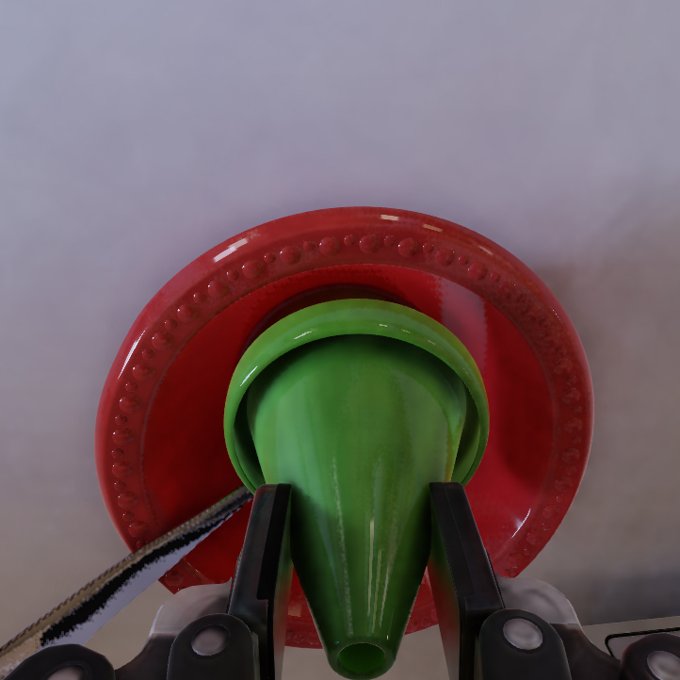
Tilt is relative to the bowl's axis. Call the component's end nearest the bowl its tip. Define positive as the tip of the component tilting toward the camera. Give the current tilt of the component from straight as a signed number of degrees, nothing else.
5
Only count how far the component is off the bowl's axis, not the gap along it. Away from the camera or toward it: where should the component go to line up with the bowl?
Away from it
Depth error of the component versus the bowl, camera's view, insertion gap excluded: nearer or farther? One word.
nearer
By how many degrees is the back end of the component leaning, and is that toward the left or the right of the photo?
7°, toward the left.
